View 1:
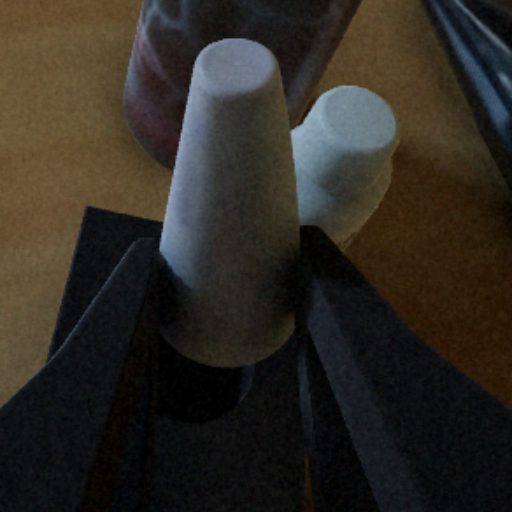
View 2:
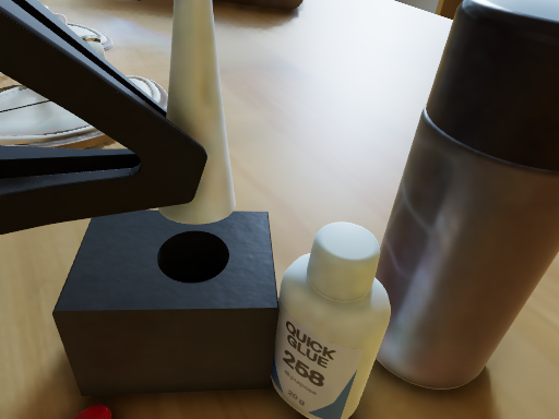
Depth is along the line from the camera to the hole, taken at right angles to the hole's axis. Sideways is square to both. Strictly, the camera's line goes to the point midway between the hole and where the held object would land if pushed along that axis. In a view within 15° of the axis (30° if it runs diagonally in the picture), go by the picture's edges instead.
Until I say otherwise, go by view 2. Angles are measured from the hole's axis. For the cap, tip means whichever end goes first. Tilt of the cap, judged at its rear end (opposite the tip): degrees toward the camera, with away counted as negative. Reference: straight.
-12.2°
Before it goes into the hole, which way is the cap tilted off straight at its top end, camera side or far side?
Far side
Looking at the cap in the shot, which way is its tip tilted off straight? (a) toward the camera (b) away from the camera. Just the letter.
a
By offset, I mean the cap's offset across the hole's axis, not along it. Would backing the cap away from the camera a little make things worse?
No
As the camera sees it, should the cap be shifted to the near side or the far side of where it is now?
the far side
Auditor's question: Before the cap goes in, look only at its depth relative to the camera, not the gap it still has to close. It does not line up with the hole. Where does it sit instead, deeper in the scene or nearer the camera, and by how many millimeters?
Nearer the camera, 2 mm
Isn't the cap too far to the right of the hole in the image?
Yes
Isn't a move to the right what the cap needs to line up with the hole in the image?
No
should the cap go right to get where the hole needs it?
no
